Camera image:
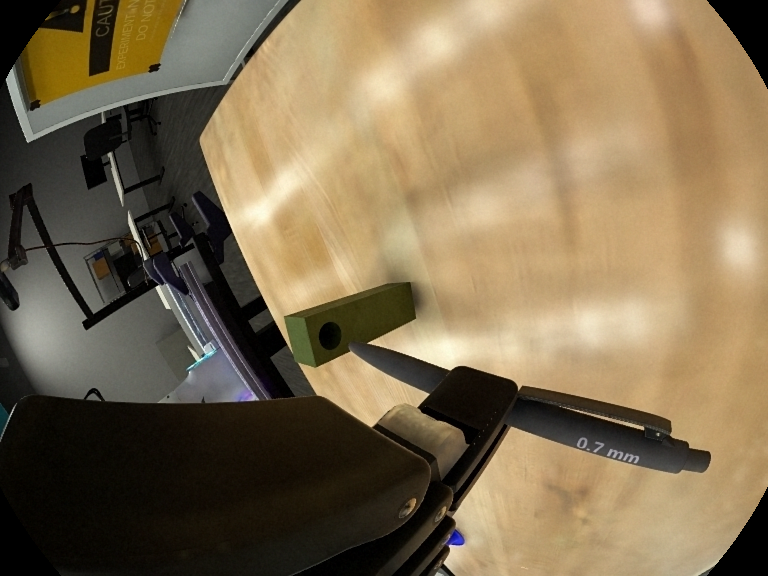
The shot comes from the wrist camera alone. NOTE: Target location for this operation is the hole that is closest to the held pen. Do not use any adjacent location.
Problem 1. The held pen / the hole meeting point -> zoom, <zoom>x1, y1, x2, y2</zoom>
<zoom>270, 280, 400, 410</zoom>
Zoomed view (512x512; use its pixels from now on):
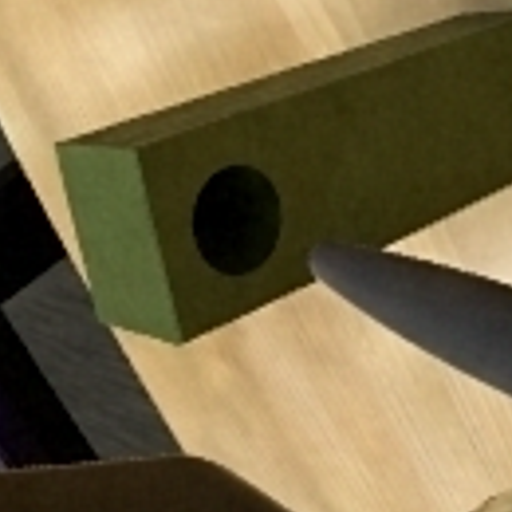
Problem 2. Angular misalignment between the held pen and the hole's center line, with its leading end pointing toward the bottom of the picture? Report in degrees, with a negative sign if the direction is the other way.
-11
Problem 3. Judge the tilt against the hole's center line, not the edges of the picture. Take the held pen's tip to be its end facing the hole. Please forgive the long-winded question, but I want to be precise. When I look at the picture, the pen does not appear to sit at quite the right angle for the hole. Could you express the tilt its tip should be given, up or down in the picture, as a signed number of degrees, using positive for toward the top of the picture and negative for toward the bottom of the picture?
-11°
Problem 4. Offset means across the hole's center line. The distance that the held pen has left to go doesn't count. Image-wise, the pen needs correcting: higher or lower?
Higher
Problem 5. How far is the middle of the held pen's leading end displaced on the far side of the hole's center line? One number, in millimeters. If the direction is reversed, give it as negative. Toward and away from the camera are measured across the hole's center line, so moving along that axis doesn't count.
2.4
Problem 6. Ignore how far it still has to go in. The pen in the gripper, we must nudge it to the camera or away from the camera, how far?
To the camera, 2.4 mm.
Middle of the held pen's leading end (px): (320, 257)
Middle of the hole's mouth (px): (238, 220)
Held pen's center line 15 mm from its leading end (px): (416, 298)
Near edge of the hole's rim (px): (192, 213)
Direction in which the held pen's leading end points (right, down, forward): [-0.72, -0.14, 0.68]
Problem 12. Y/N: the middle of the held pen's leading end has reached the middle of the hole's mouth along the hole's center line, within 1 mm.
No
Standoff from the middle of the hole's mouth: 12.5 mm
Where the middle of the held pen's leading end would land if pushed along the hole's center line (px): (251, 247)
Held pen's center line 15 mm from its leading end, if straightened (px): (418, 271)
